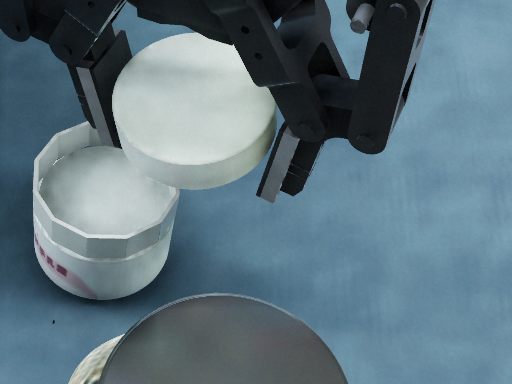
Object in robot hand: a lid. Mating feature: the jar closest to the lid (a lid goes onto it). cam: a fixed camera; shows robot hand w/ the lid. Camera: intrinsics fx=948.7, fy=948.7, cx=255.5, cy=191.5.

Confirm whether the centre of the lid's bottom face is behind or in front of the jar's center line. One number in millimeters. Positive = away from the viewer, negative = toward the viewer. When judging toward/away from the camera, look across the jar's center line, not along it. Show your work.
Leading end at [197, 123], jar at [107, 177]
Gap along the axis ≈ 25.9 mm
Pushed straight on, it lands at [189, 168]
Its miss has a component of 19.6 px away from the viewer
Scale that way ≈ 2.26 px/mm
Offset = 19.6 / 2.26 = 8.7 mm
Answer: 8.7
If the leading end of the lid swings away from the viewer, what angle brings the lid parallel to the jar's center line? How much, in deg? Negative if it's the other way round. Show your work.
Leading end at [197, 123]
10 mm back along its center line: [195, 105]
If it were straight, that would be at [201, 104]
The difference has a component of 1.6 px toward the viewer
At about 2.31 px/mm, that's 1.6 / 2.31 = 0.7 mm
Its top leans asin(0.7 / 10) = 4° that way, so its leading end points away from the viewer
Answer: -4
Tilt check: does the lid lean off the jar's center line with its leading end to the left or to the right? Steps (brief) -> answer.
Leading end at [197, 123]
10 mm back along its center line: [195, 105]
If it were straight, that would be at [201, 104]
The difference has a component of 5.8 px to the left
At about 3.03 px/mm, that's 5.8 / 3.03 = 1.9 mm
Its top leans asin(1.9 / 10) = 11° that way, so its leading end points to the right
Answer: Right
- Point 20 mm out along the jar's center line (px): [109, 142]
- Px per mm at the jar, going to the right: 2.9
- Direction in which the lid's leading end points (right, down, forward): [0.02, 0.53, 0.85]
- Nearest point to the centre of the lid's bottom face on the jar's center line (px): [110, 131]
